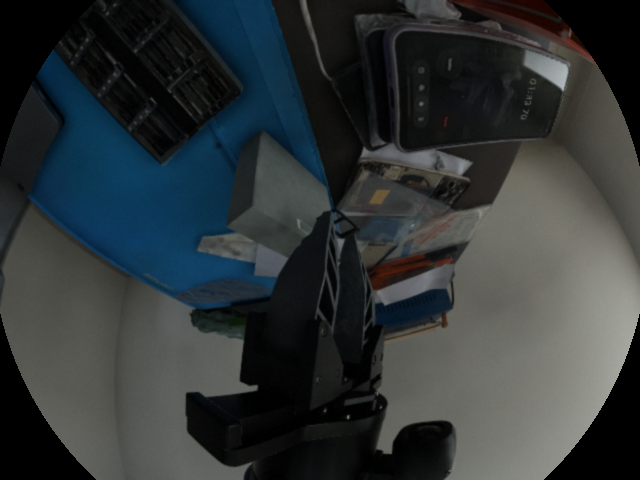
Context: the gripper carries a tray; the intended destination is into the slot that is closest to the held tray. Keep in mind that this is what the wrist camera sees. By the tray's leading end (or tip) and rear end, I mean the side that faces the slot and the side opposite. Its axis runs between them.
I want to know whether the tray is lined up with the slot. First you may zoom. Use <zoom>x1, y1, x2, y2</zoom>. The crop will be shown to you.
<zoom>270, 200, 380, 310</zoom>
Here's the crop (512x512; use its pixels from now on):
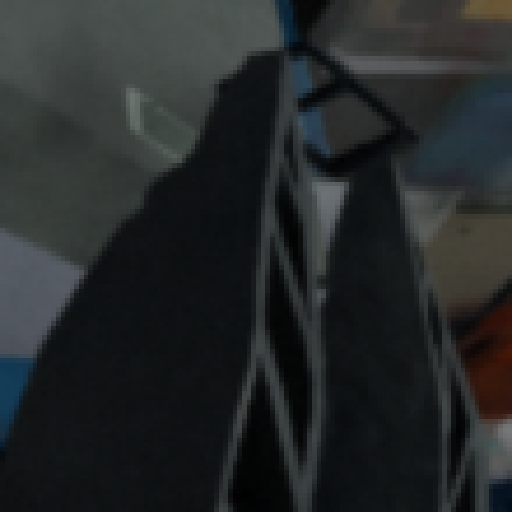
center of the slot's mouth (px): (220, 168)
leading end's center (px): (276, 137)
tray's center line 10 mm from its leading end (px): (342, 106)
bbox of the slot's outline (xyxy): [138, 95, 292, 231]
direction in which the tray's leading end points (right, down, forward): [-0.81, 0.38, 0.44]
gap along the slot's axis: 12.8 mm
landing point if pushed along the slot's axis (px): (198, 178)
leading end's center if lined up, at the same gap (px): (295, 129)
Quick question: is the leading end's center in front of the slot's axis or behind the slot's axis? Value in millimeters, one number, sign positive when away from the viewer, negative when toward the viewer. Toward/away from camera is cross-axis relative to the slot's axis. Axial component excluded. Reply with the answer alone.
-7.5
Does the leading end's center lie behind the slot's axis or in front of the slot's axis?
in front
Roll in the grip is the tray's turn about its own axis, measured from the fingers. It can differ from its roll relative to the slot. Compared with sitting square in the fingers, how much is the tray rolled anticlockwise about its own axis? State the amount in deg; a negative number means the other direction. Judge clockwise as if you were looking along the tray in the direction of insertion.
1
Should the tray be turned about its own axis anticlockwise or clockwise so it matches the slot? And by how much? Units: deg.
4 degrees clockwise
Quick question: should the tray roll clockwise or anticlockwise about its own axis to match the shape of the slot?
clockwise
